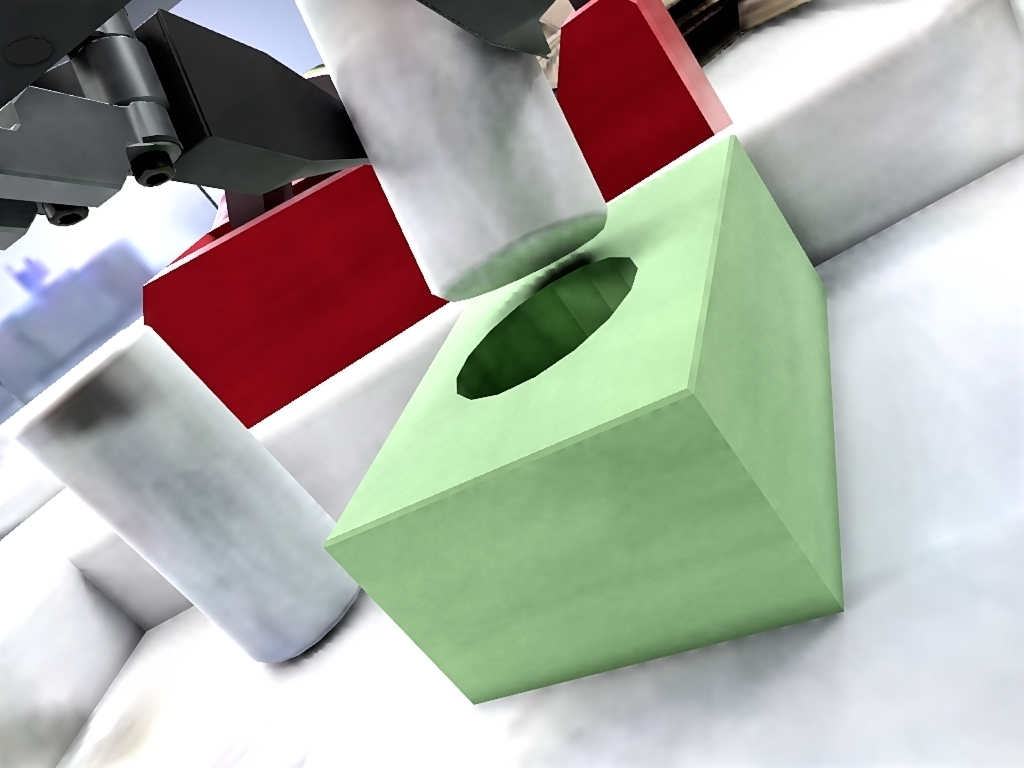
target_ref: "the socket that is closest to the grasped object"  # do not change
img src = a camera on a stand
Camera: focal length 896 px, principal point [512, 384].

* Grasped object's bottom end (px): [526, 264]
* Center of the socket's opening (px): [543, 325]
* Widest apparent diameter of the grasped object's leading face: 186 px
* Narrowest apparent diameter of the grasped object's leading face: 26 px
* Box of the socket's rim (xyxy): [456, 257, 638, 400]
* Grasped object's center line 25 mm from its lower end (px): [468, 142]
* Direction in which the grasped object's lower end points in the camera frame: [0.42, 0.91, -0.03]
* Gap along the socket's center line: 7 mm
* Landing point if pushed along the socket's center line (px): [548, 295]
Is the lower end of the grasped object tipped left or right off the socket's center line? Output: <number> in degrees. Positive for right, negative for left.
-11
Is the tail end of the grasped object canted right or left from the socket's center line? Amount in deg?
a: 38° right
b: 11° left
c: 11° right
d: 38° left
c
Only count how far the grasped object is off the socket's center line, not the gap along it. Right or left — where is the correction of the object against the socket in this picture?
Left
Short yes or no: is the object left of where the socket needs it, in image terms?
No
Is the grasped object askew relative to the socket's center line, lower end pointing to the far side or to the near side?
Near side
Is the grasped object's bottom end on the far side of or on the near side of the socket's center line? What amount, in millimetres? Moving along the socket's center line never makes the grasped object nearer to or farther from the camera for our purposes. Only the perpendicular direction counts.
12 mm to the far side
